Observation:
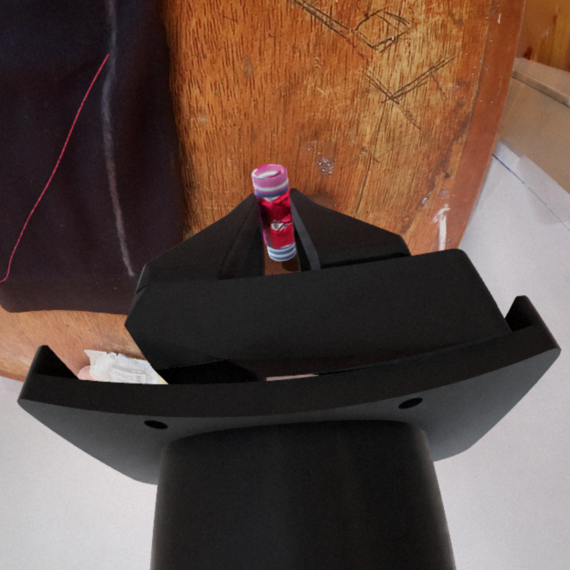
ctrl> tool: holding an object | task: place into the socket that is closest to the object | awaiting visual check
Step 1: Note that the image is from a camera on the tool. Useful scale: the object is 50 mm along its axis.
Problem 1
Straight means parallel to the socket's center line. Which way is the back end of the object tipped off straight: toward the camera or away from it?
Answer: The back end is tipped toward the camera.
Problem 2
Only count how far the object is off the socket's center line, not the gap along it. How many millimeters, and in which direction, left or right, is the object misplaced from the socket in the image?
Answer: 5.8 mm, left
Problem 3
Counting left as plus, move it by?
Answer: -5.8 mm
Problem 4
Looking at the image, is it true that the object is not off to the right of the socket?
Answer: Yes
